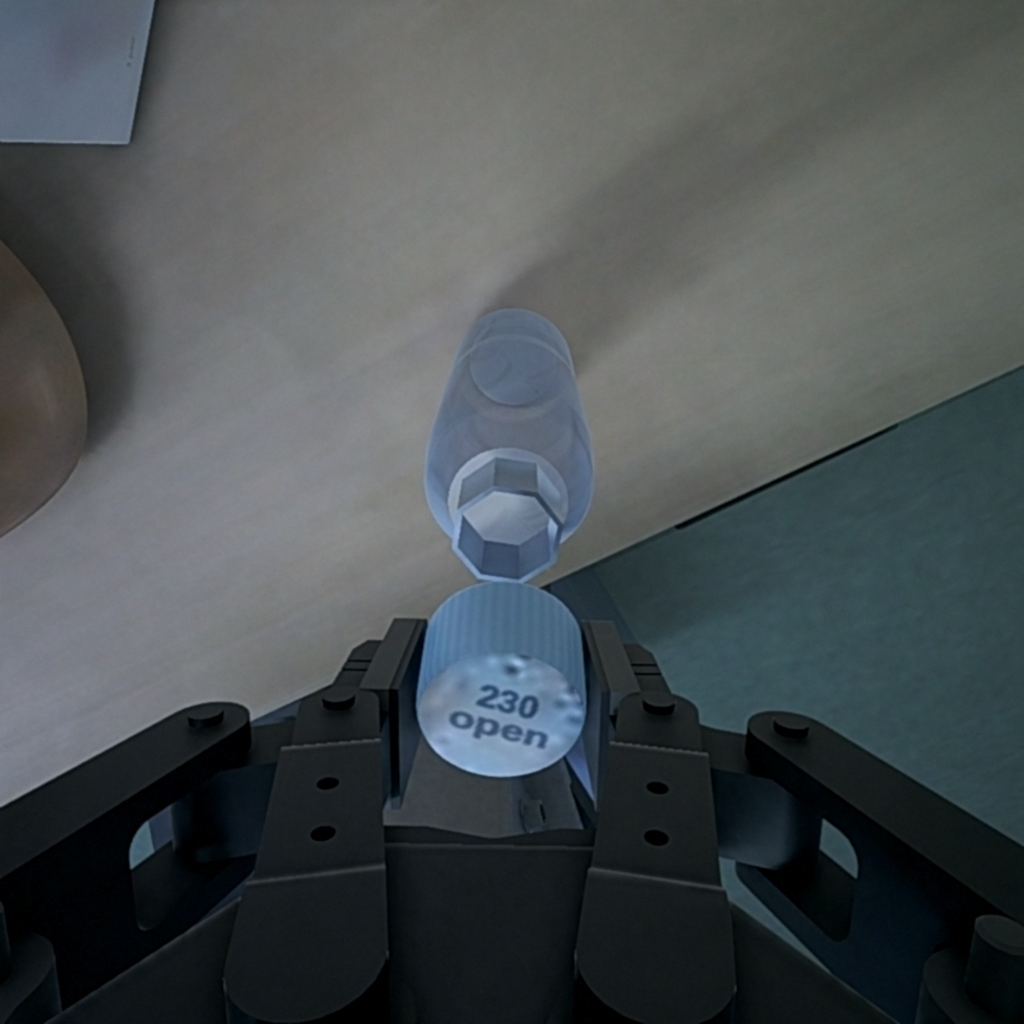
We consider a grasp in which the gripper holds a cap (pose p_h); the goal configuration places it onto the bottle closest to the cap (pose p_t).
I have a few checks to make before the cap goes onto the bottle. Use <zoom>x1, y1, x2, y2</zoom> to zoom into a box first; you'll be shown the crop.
<zoom>360, 430, 700, 770</zoom>
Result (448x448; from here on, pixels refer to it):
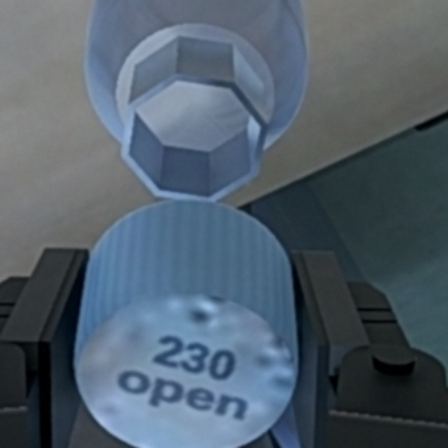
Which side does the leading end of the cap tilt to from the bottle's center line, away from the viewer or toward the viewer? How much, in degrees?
1.3 deg toward
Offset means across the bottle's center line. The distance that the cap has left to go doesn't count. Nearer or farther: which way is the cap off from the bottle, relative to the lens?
Farther
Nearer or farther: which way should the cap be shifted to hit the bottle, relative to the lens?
Nearer
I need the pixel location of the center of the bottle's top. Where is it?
(193, 141)
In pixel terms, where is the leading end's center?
(189, 282)
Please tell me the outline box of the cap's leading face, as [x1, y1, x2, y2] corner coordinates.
[86, 195, 292, 361]
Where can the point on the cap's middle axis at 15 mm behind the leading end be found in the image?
(186, 344)
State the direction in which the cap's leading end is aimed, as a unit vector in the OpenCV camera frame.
[0.01, -0.46, 0.89]
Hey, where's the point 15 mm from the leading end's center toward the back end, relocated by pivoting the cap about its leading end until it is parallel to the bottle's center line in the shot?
(187, 343)
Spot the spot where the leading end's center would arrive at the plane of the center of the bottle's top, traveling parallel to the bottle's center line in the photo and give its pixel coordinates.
(192, 184)
